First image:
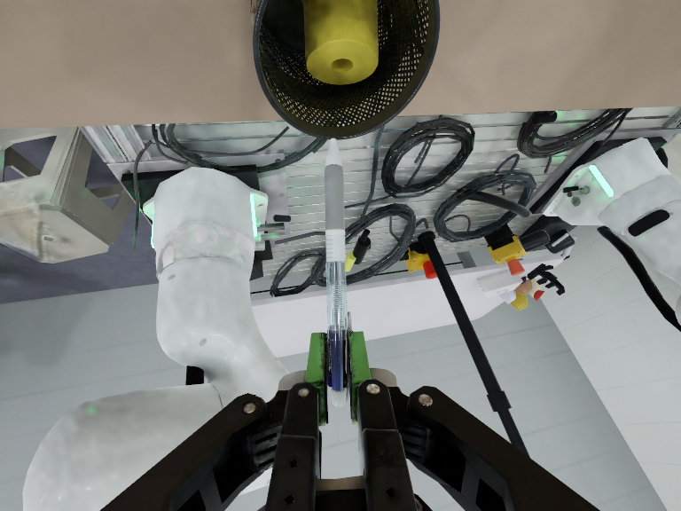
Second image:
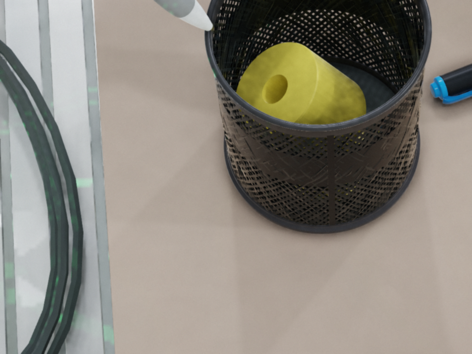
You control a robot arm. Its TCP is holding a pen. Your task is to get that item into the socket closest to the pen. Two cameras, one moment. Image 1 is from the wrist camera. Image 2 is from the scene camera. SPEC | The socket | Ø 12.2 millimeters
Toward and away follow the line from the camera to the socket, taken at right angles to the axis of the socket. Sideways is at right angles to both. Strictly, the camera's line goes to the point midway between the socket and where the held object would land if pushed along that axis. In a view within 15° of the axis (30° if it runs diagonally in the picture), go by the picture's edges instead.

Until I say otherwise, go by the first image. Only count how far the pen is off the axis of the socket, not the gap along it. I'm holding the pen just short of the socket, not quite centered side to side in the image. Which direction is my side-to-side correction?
Rightward.

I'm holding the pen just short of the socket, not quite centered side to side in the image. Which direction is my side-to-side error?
Leftward.

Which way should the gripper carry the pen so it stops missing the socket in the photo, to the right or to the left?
It should carry it to the right.

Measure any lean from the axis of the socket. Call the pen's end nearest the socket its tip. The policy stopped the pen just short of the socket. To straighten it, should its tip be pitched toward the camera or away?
Its tip should be pitched toward the camera.

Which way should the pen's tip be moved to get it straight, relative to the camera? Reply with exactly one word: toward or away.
toward

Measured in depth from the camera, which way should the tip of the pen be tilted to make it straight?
Toward the camera

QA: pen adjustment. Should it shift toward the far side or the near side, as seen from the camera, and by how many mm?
Far side, 2.7 mm

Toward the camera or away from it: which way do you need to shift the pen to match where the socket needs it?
Away
